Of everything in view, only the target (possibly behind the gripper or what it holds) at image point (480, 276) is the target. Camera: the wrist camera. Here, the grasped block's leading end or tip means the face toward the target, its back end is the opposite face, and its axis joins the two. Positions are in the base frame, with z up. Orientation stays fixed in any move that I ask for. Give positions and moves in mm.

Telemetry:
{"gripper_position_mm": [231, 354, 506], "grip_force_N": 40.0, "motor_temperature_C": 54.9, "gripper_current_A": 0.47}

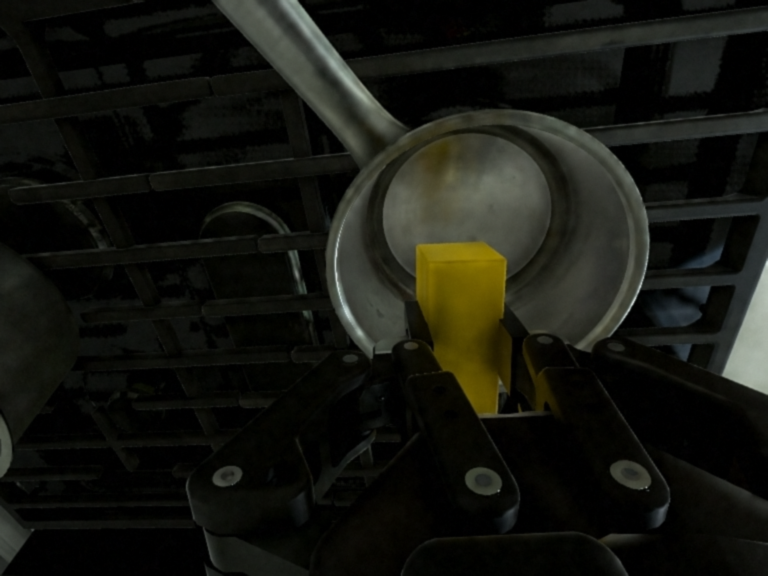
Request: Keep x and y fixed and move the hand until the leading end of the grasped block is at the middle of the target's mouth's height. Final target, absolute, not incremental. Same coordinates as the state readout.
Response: [231, 354, 466]
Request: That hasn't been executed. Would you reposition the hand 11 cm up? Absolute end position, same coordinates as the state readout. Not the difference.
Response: [231, 354, 616]
